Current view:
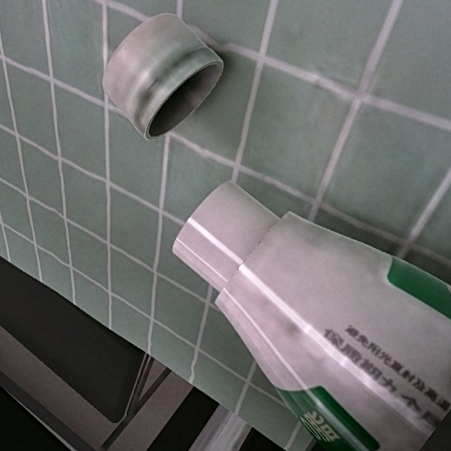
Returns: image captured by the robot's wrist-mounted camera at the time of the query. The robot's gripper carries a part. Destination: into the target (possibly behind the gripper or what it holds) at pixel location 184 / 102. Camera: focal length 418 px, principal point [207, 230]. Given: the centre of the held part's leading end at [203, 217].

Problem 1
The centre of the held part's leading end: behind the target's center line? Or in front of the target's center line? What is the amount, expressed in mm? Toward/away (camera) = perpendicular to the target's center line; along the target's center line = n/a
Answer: in front, 12 mm
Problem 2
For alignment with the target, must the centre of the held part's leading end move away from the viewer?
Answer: yes
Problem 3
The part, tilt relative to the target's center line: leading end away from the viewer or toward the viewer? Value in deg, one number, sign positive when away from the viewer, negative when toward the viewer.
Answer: +9
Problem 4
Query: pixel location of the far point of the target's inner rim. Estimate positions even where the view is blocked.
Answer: [190, 113]
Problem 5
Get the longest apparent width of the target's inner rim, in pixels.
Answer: 98 px
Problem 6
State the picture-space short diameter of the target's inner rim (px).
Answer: 27 px
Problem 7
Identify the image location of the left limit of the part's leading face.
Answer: [174, 253]
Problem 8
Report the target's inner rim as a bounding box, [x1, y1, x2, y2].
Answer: [149, 64, 219, 136]
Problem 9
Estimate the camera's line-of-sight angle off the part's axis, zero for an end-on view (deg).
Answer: 78°
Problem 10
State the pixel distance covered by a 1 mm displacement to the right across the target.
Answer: 2.9
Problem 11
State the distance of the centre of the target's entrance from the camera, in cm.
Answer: 15.4 cm
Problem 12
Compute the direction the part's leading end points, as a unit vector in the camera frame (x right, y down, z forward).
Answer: [-0.76, -0.62, 0.18]
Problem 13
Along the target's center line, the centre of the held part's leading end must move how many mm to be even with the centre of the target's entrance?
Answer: 35 mm
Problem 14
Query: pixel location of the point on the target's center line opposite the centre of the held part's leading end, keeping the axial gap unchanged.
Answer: [251, 174]
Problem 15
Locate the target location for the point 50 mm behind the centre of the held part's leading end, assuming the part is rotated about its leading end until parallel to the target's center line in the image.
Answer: [308, 330]
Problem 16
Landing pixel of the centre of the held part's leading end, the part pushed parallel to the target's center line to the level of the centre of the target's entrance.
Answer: [131, 139]
